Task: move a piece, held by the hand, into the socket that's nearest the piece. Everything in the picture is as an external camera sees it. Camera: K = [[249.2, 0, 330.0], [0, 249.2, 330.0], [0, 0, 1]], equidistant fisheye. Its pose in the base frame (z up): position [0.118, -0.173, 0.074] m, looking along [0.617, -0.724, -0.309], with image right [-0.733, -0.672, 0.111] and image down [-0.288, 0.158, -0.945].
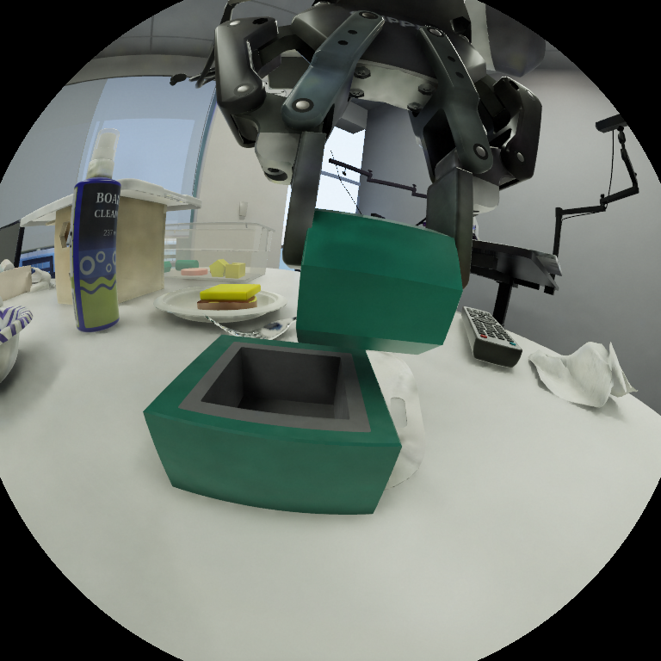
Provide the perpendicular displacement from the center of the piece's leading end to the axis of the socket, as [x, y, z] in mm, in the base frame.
[11.4, 22.8, 0.0]
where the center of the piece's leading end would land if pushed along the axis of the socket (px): (352, 370)
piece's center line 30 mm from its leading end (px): (376, 249)
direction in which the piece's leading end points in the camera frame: [-0.13, 0.86, 0.50]
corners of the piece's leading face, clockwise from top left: (302, 316), (405, 328), (420, 357), (296, 345)
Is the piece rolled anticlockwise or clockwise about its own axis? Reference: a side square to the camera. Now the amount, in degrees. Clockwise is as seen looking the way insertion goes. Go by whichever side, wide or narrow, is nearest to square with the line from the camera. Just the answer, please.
anticlockwise, 12 degrees
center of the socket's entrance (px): (282, 376)
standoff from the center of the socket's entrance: 13.5 mm
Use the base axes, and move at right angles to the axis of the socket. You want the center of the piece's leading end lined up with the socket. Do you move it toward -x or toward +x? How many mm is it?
+x, 11.4 mm
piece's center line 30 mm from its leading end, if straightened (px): (371, 247)
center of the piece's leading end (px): (358, 335)
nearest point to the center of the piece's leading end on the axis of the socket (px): (284, 337)
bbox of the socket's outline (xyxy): [200, 346, 350, 419]
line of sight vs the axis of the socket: 61 degrees
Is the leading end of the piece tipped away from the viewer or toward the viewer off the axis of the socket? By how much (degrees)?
away, 12 degrees
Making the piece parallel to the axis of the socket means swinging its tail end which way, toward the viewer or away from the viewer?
away
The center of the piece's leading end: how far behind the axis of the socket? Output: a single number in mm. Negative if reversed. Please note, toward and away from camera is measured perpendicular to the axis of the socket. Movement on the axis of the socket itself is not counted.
9.3
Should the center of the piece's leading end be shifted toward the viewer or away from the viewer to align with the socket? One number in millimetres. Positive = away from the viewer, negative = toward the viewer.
-9.3
